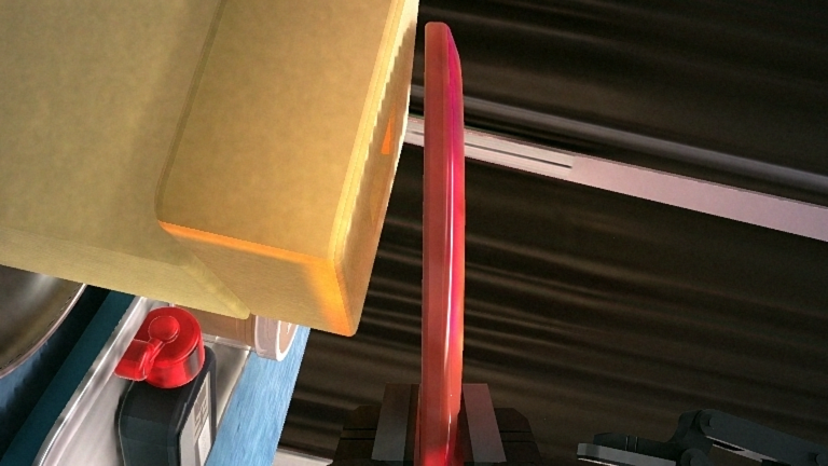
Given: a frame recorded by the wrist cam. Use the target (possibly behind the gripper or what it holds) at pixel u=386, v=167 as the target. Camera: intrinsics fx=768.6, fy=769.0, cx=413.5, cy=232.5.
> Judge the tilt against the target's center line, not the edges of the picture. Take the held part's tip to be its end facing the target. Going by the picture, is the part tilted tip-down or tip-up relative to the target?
tip-down
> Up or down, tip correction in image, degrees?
Up 11.5°
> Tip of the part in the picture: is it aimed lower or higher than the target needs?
lower
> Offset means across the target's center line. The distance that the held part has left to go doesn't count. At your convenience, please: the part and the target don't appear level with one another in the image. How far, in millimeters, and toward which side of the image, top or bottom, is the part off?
Toward the bottom, 16.8 mm
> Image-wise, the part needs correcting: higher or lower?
Higher
